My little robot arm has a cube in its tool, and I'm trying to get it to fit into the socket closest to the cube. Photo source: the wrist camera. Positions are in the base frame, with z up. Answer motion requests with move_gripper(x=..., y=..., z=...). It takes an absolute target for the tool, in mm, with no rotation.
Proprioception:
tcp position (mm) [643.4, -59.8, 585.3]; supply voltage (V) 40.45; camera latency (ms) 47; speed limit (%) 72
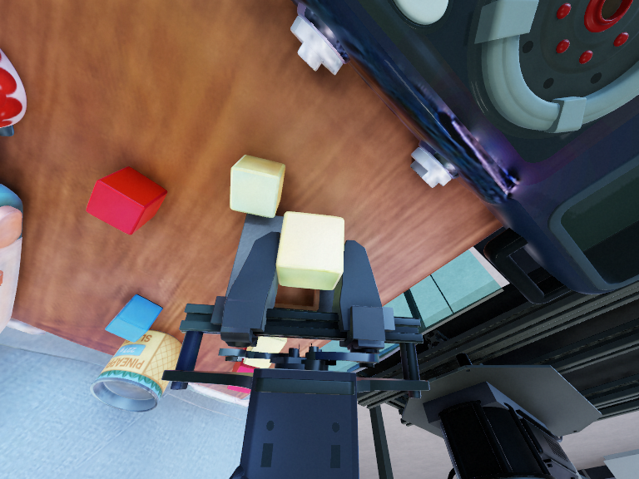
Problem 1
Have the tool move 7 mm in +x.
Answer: move_gripper(x=650.4, y=-59.8, z=585.3)
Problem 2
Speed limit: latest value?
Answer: 72%
